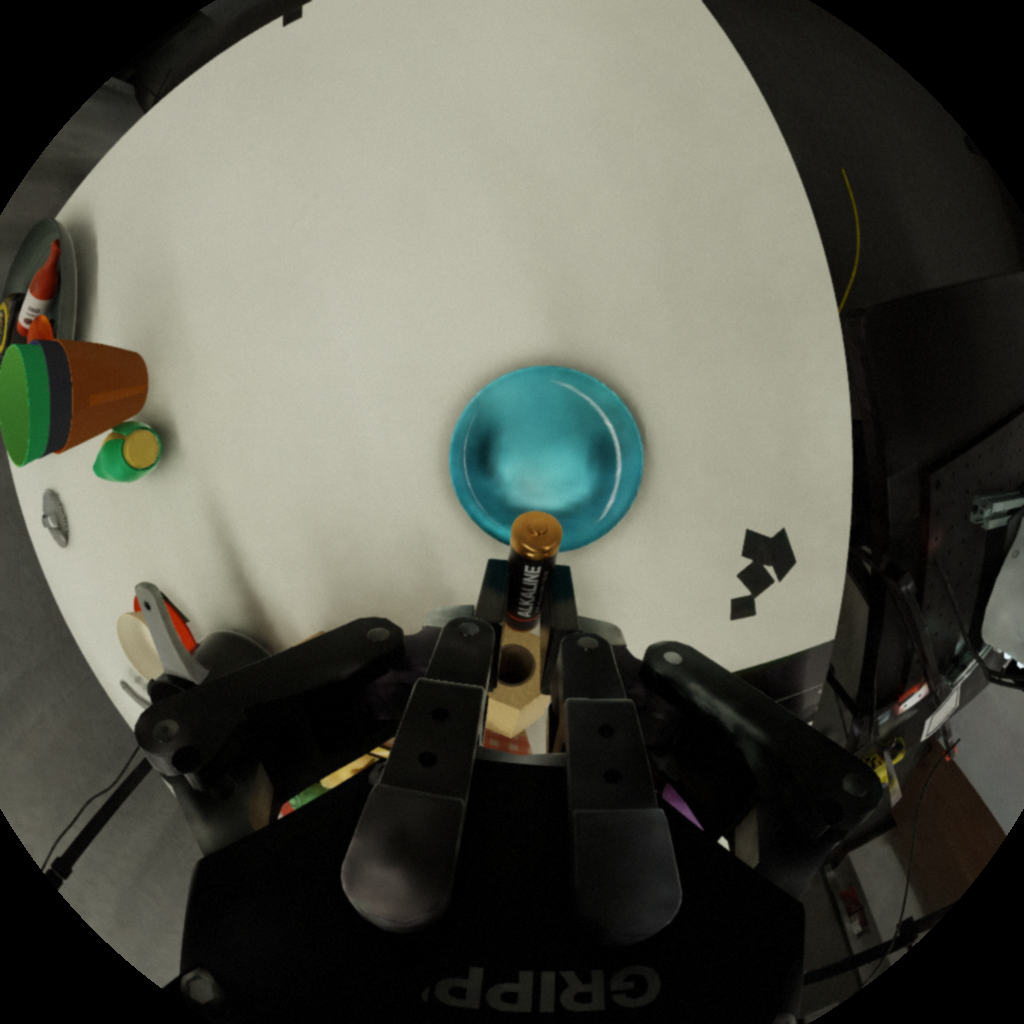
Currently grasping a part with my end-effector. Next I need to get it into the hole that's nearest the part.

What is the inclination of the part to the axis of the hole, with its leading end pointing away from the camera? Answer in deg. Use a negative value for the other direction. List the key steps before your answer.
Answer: If it were straight, the part would be seen about 30° from end-on
It's seen about 29° from end-on
Its rear end leans 30 - 29 = 1° closer to the camera, so its leading end points farther from the camera
=> 1

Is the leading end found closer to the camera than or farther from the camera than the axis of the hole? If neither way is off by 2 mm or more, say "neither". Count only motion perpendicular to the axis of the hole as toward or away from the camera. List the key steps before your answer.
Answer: Leading end at [521, 616], hole at [512, 664]
Gap along the axis ≈ 30.1 mm
Pushed straight in, it lands at [515, 650]
Its miss has a component of 14.8 px farther from the camera
Scale that way ≈ 2.13 px/mm
Offset = 14.8 / 2.13 = 6.9 mm
=> farther

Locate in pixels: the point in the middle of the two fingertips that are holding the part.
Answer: [527, 591]

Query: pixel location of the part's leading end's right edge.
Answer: [541, 619]

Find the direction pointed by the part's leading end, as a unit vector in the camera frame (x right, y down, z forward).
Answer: [-0.07, 0.69, 0.72]

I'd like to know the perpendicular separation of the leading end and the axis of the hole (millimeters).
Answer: 7.0 mm
